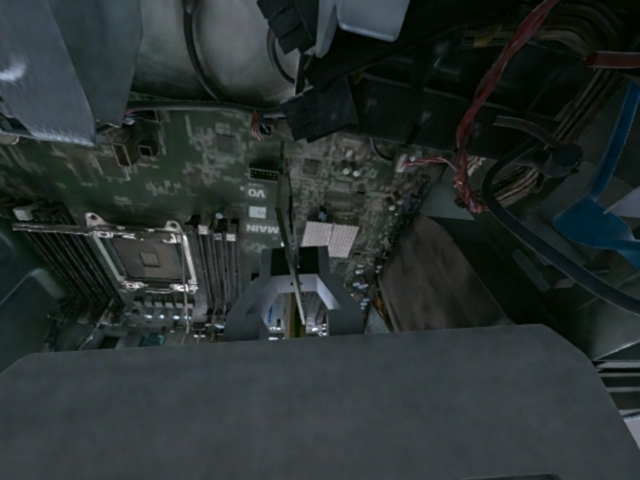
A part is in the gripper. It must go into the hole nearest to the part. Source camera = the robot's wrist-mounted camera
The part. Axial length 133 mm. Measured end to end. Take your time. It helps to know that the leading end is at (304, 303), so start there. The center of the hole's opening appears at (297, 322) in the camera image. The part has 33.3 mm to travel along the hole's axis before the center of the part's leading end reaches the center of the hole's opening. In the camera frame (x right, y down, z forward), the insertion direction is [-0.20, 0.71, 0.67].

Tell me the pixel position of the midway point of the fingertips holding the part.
(296, 251)
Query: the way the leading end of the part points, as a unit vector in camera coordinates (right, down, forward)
[0.01, 0.53, 0.85]
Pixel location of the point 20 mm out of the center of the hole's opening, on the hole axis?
(301, 309)
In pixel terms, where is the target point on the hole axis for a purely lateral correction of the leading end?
(303, 300)
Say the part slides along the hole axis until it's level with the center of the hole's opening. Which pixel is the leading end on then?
(298, 325)
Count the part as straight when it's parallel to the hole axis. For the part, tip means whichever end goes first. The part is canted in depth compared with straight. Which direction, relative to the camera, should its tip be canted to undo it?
Toward the camera
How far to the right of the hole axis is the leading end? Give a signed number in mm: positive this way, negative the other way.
1.0
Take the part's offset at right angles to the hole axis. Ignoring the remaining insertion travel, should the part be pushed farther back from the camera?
Yes.
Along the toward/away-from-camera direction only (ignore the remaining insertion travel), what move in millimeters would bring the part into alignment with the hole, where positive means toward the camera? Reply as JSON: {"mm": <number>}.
{"mm": -2.6}
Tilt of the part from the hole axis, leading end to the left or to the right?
Right
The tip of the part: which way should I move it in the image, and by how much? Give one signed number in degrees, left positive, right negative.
8°
